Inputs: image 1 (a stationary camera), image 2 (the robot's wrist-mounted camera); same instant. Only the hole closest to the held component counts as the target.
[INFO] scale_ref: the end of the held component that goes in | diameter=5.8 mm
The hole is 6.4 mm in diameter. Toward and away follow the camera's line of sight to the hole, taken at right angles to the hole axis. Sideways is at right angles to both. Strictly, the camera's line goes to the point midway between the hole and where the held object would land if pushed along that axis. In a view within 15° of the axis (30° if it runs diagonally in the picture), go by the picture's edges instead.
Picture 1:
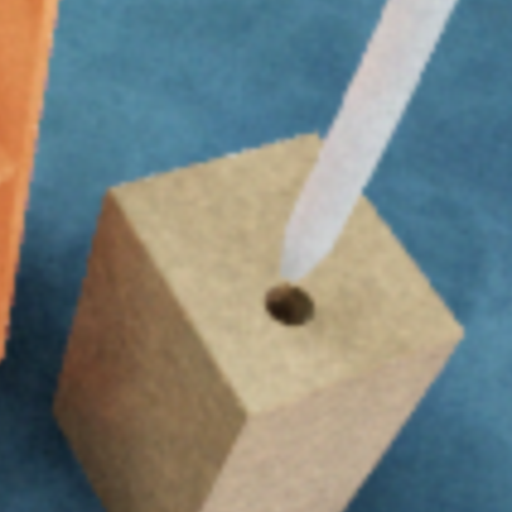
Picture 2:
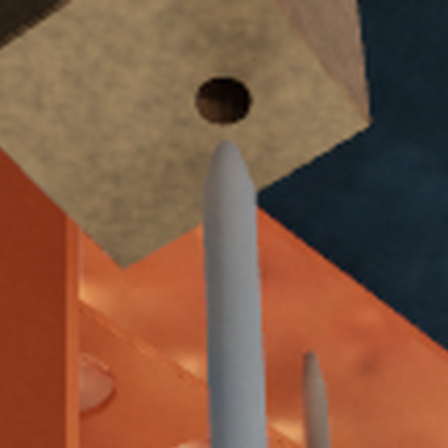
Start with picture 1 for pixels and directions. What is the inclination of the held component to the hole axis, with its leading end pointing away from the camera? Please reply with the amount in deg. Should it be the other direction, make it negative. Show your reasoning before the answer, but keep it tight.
Leading end at (291, 272)
30 mm back along its center line: (381, 87)
If it were straight, that would be at (372, 87)
The difference has a component of 4.7 px away from the camera
At about 6.37 px/mm, that's 4.7 / 6.37 = 0.7 mm
Its rear end leans asin(0.7 / 30) = 1° that way, so its leading end points towards the camera
=> -1
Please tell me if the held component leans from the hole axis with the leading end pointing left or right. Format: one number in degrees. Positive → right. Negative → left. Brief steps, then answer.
Leading end at (291, 272)
30 mm back along its center line: (381, 87)
If it were straight, that would be at (372, 87)
The difference has a component of 8.0 px right
At about 10.16 px/mm, that's 8.0 / 10.16 = 0.8 mm
Its rear end leans asin(0.8 / 30) = 2° that way, so its leading end points left
=> -2
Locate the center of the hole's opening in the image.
(289, 305)
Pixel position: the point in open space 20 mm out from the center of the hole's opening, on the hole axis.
(339, 196)
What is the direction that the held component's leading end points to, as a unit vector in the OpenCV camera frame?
[-0.17, 0.65, 0.74]
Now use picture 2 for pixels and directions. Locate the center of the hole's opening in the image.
(223, 101)
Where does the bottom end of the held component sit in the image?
(226, 150)
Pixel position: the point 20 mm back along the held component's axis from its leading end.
(231, 273)
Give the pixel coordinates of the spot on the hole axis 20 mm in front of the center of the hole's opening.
(231, 226)
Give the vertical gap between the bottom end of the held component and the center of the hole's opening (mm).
6.1
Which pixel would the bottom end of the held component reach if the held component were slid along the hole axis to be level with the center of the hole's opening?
(224, 113)
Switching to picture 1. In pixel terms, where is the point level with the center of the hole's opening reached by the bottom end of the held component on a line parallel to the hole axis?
(277, 303)
